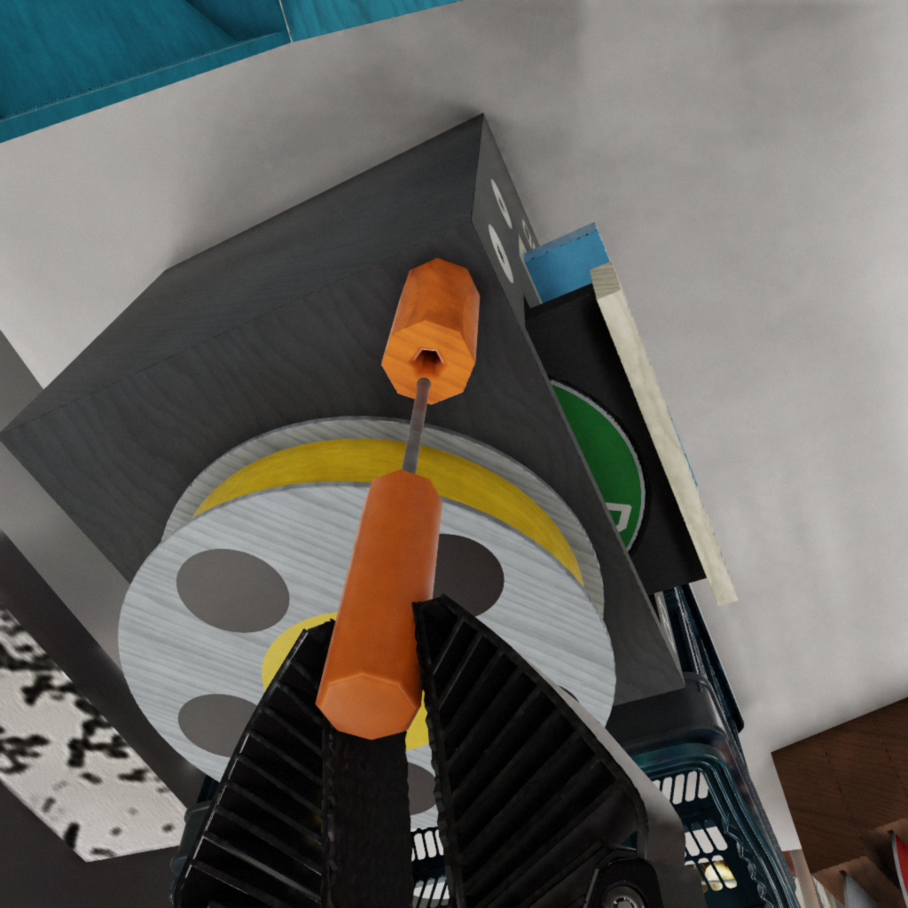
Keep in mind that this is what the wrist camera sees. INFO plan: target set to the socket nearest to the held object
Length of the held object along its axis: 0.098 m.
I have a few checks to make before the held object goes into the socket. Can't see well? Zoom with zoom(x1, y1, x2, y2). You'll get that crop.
zoom(320, 310, 470, 460)
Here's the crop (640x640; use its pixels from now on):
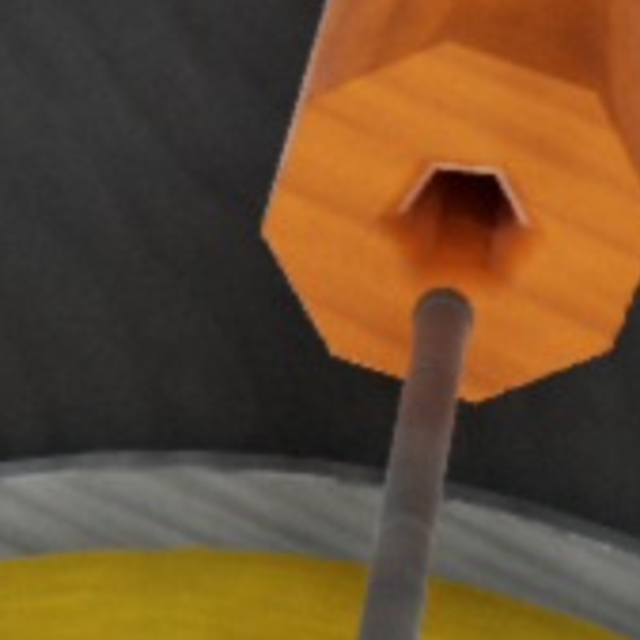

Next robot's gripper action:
Move the held object 1.5 mm towards the camera. Then guide it straight in.
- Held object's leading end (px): (445, 303)
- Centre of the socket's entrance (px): (460, 228)
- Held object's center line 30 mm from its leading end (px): (395, 588)
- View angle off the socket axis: 27°
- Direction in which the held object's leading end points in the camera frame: [0.05, -0.55, 0.83]
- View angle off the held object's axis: 29°
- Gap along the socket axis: 6.6 mm
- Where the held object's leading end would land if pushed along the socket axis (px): (455, 250)
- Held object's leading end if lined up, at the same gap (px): (451, 280)
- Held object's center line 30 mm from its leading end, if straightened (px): (395, 587)
